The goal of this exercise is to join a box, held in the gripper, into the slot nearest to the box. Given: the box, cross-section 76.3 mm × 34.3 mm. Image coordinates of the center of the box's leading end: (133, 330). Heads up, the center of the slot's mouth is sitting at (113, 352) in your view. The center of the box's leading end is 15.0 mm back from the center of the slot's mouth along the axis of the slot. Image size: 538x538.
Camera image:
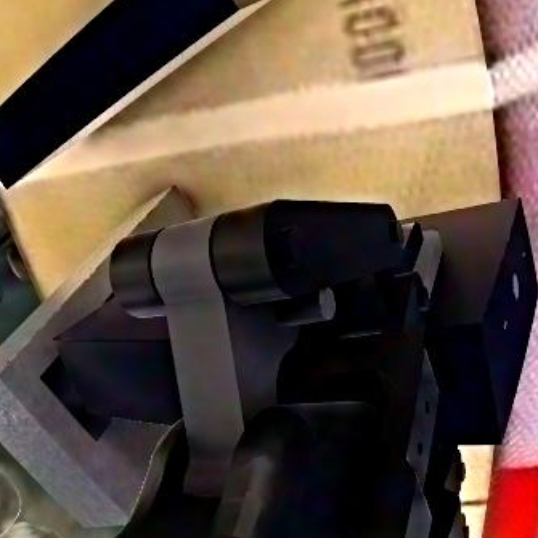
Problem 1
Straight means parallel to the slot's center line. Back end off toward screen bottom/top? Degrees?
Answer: Toward screen bottom, 15°
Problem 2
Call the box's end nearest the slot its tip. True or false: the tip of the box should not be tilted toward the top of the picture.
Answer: True
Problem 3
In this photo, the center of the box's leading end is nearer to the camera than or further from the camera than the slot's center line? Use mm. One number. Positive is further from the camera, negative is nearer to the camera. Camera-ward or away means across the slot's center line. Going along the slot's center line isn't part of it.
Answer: +1
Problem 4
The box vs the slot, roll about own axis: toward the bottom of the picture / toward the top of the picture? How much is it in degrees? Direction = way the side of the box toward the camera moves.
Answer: Up, 9 degrees
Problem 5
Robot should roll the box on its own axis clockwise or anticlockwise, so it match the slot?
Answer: anticlockwise
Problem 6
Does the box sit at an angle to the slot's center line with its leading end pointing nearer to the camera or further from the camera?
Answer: Further
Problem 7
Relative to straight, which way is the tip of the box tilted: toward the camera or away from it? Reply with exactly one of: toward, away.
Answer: away
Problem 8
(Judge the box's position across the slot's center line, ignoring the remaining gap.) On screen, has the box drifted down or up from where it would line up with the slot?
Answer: Up
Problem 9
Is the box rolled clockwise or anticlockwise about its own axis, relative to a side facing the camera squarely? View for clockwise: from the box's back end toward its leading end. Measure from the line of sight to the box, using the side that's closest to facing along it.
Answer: Anticlockwise
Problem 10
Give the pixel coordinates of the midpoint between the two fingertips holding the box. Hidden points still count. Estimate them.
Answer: (420, 318)
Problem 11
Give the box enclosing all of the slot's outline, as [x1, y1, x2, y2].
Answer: [39, 274, 171, 442]
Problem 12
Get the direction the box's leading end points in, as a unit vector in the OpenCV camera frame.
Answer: [-0.71, 0.19, 0.68]
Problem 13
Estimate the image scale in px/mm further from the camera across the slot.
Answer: 1.6
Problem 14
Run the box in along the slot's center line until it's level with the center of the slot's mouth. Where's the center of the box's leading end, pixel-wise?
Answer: (110, 339)
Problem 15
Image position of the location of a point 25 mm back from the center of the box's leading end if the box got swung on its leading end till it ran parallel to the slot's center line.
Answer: (176, 311)
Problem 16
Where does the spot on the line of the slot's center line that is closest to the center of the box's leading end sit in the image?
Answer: (136, 342)
